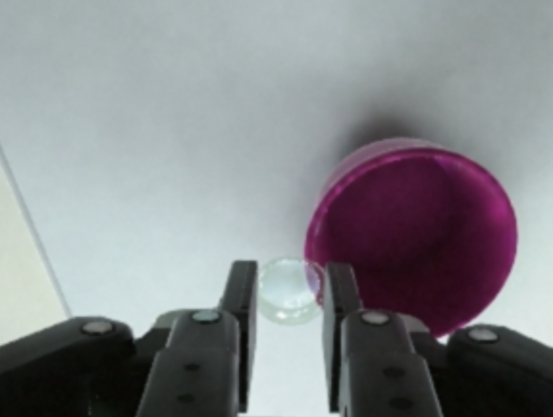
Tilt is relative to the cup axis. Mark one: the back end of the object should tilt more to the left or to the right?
right
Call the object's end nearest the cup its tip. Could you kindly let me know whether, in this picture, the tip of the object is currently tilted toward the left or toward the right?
The tip is tilted toward the right.
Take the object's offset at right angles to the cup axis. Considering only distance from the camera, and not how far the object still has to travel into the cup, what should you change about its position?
Move it farther from the camera
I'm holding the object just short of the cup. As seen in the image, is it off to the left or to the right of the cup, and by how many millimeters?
To the left, 32.0 mm
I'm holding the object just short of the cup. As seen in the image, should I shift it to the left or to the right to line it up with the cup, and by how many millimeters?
To the right, 32.0 mm
